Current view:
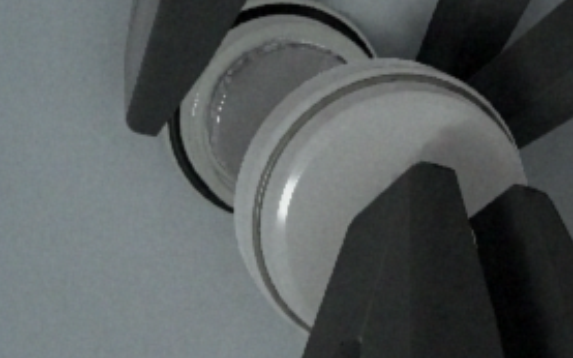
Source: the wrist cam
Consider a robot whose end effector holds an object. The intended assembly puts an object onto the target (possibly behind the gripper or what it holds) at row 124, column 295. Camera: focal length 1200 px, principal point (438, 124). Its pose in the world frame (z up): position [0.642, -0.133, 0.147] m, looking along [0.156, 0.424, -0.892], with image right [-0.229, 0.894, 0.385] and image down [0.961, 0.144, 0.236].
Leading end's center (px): (374, 198)
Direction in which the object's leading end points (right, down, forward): [-0.36, -0.22, 0.91]
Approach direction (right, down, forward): [-0.38, -0.24, 0.89]
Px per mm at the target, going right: 8.0
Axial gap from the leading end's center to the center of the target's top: 26 mm
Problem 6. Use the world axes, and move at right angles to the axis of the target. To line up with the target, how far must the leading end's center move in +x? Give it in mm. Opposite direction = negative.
-1
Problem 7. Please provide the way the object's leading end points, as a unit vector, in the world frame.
[0.01, 0.03, -1.00]
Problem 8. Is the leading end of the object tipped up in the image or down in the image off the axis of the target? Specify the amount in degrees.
Down, 1.1°
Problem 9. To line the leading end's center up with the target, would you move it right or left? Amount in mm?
Left, 1 mm
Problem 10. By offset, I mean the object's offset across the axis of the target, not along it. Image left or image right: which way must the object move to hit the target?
Image left
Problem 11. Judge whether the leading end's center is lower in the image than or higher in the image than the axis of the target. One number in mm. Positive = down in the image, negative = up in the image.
2
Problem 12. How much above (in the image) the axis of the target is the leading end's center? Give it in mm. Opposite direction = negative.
-2
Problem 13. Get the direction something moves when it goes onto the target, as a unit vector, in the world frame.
[0.00, 0.00, -1.00]
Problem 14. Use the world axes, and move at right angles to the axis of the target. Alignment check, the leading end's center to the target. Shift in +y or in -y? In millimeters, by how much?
-y, 1 mm
